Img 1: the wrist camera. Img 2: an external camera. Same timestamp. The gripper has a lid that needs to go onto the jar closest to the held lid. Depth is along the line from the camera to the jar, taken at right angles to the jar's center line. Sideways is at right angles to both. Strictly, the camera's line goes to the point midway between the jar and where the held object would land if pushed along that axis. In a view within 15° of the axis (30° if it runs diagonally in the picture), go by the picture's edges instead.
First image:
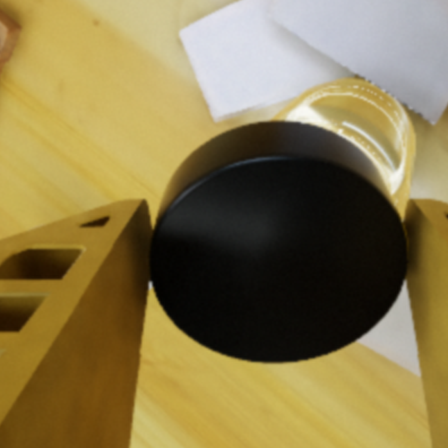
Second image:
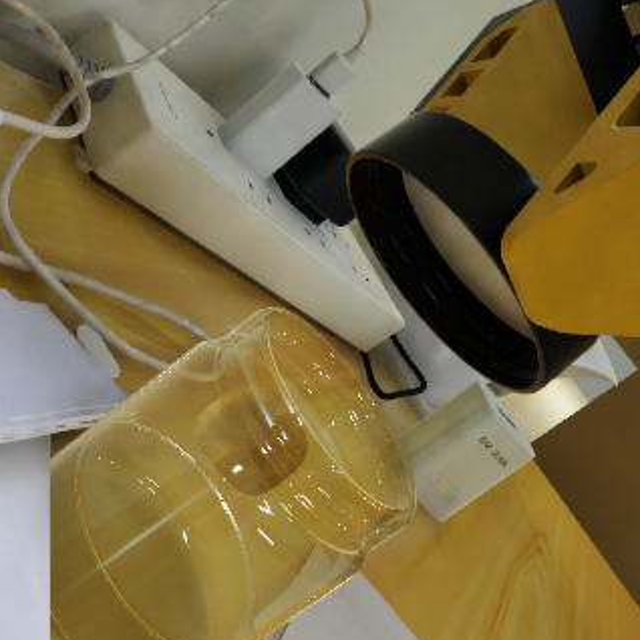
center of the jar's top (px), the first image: (310, 206)
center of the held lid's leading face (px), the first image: (275, 224)
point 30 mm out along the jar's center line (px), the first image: (273, 270)
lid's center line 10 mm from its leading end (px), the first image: (278, 258)
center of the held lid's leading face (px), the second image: (433, 277)
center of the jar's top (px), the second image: (341, 406)
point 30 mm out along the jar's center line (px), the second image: (477, 307)
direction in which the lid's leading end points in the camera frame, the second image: [-0.79, 0.56, -0.23]
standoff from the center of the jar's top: 27.7 mm
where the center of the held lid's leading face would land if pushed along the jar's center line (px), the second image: (307, 371)
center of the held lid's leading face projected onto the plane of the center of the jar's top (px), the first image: (308, 173)
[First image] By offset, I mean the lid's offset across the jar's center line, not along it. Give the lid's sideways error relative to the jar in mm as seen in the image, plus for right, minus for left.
-4.7 mm
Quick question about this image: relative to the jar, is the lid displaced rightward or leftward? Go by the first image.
It's displaced leftward.
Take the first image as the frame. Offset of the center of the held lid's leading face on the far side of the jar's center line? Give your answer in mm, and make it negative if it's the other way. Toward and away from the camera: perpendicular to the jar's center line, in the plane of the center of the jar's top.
-8.2
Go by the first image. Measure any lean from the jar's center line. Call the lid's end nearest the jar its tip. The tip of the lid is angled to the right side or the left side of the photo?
It is angled to the left side.
